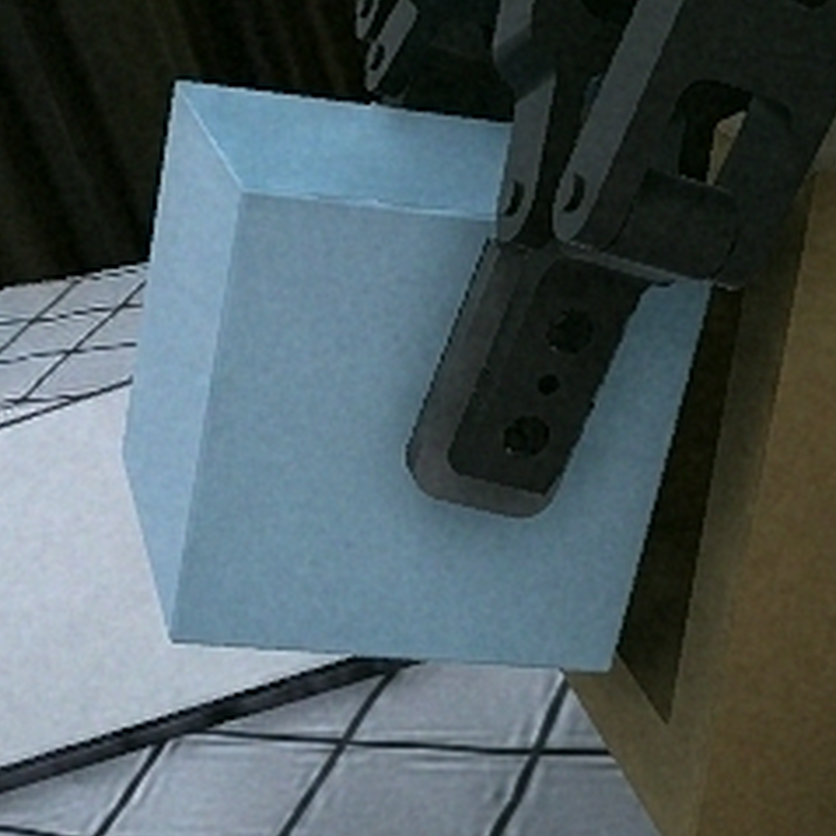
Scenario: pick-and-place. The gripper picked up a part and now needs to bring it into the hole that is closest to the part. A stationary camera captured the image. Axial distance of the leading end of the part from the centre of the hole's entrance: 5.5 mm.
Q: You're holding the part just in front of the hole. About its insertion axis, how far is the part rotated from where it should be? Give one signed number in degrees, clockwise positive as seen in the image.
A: +1.8°
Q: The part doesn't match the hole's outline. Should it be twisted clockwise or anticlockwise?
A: anticlockwise
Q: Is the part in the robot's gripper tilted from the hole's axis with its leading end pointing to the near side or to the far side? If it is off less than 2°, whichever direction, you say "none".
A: Far side
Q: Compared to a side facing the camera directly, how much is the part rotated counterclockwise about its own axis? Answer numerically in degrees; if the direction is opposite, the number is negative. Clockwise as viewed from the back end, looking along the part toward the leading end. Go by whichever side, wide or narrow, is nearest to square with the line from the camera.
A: -19.4
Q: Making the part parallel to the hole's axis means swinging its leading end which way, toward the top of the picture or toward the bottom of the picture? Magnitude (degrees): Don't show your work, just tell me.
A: Up, 3.8°
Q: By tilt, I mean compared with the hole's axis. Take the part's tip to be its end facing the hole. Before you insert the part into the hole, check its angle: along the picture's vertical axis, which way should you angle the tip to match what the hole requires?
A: Up
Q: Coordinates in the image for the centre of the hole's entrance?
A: (623, 411)
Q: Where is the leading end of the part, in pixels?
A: (589, 384)
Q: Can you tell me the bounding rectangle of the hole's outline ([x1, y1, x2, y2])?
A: [531, 137, 751, 729]
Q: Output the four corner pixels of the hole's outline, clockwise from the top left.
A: (585, 137), (751, 251), (668, 729), (531, 527)
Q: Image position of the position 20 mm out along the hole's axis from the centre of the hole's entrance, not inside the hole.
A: (506, 409)
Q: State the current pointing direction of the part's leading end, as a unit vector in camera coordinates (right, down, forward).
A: [0.98, 0.08, 0.19]
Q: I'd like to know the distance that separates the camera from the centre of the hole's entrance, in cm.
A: 30.6 cm
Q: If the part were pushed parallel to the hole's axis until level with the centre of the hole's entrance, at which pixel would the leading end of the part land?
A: (621, 385)
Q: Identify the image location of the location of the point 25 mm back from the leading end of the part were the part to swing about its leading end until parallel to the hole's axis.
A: (443, 381)
